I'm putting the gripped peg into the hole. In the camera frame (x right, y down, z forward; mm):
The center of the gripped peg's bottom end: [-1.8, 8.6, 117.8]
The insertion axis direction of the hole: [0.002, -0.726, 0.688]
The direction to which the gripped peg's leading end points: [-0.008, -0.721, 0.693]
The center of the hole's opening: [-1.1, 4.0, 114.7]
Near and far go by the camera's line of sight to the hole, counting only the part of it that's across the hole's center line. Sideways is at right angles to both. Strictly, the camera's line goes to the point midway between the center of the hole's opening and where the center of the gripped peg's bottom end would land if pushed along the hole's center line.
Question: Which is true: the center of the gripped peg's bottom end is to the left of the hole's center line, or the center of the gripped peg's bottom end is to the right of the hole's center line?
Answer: Left

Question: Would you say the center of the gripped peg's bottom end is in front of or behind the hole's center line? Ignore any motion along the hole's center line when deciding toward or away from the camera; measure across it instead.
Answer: Behind

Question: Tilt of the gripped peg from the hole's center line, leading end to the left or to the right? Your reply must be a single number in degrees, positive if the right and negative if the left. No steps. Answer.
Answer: -1

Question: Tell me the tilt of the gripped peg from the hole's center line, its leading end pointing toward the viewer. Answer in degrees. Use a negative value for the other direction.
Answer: 0
